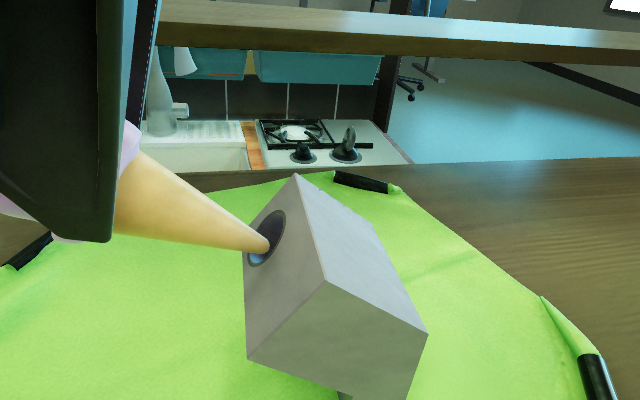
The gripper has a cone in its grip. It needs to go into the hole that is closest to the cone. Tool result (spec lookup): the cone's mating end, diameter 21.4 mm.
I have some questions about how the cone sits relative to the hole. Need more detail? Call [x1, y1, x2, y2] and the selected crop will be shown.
[30, 40, 350, 360]
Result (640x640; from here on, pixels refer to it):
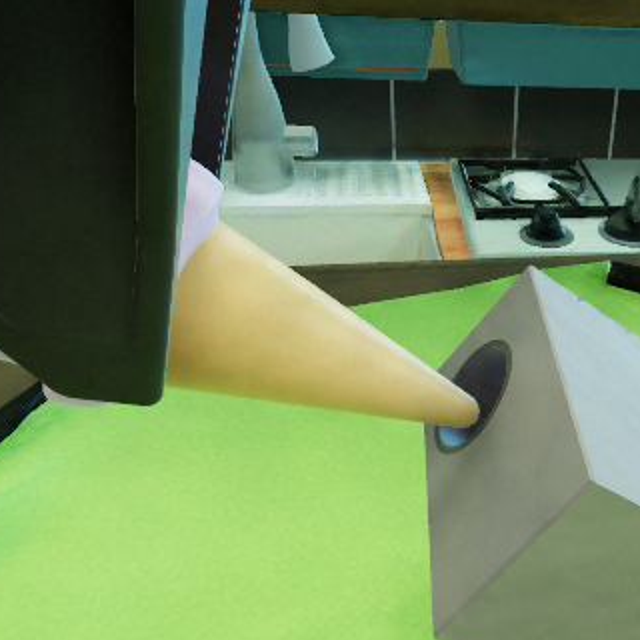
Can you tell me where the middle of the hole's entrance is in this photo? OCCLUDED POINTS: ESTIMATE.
[471, 395]
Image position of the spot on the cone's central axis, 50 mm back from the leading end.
[211, 311]
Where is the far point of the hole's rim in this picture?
[452, 385]
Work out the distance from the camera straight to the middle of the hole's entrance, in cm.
16.3 cm
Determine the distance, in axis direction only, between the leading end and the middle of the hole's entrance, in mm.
2.0 mm
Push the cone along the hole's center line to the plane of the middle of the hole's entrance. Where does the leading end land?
[485, 421]
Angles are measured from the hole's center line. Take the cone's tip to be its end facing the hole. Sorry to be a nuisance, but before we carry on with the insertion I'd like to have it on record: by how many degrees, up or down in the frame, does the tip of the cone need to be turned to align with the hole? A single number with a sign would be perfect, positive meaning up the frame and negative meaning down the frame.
-5°
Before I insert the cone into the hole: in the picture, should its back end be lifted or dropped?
Lifted
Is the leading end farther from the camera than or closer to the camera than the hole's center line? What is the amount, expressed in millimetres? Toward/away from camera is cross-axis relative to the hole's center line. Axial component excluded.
closer, 11.0 mm
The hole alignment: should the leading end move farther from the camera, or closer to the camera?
farther
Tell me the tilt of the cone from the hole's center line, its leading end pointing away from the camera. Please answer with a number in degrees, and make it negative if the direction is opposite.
-1
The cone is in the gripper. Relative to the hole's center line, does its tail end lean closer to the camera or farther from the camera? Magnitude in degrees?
farther, 1°
